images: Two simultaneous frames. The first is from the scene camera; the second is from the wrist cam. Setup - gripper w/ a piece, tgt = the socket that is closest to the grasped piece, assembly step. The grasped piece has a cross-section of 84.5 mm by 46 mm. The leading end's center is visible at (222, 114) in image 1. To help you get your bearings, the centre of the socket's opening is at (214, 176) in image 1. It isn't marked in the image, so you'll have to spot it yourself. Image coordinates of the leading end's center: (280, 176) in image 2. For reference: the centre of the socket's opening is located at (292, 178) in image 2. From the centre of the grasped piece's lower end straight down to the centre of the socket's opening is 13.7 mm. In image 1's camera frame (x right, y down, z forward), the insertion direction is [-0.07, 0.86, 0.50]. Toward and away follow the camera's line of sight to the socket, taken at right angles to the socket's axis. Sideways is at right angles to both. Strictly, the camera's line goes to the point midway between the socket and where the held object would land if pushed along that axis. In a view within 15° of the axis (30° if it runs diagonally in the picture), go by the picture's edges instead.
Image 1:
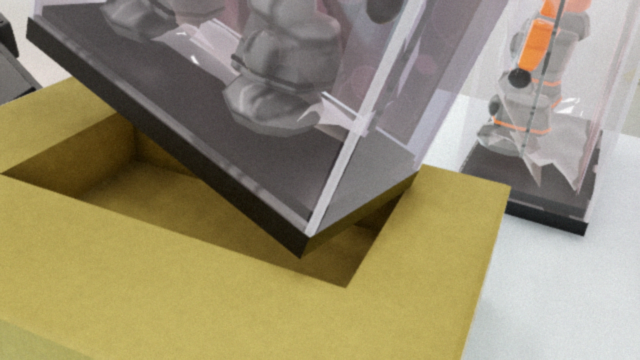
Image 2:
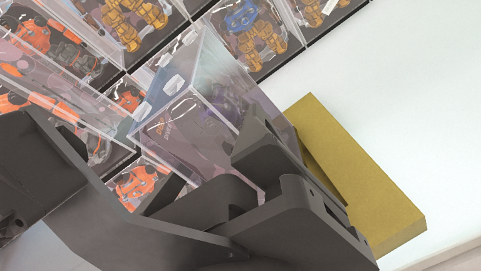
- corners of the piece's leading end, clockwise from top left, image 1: (25, 38), (174, 23), (410, 187), (299, 259)

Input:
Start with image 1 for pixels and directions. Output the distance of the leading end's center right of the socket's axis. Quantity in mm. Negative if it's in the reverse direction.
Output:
2.2

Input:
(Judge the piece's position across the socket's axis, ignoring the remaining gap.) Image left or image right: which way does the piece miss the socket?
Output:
Image right
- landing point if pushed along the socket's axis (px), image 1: (223, 165)
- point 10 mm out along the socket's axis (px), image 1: (213, 138)
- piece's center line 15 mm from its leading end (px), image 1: (240, 58)
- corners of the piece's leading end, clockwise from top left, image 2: (254, 154), (296, 129), (318, 209), (261, 235)

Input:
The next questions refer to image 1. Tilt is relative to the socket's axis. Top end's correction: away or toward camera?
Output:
away

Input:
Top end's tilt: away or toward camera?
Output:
toward
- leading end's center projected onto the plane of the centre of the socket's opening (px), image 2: (287, 183)

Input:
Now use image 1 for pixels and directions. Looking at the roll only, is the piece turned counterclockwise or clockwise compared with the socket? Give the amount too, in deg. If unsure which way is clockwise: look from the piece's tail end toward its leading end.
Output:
13° clockwise

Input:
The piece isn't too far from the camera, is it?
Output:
Yes, it is.

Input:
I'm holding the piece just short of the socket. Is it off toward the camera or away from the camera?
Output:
It's off away from the camera.

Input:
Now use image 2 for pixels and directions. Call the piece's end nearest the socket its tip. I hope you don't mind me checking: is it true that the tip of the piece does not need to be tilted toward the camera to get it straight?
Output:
Yes

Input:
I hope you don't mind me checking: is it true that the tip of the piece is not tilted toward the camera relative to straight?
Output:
No

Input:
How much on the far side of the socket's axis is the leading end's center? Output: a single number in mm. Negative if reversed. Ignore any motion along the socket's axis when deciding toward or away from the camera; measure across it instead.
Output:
0.4
